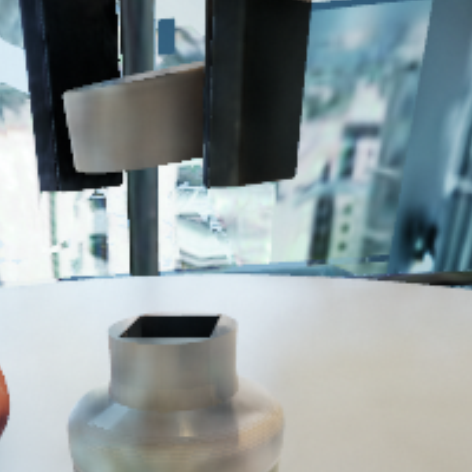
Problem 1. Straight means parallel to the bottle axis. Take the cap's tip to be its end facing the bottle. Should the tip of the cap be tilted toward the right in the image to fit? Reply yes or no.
no
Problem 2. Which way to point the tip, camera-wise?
Toward the camera.
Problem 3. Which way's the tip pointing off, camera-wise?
Away from the camera.
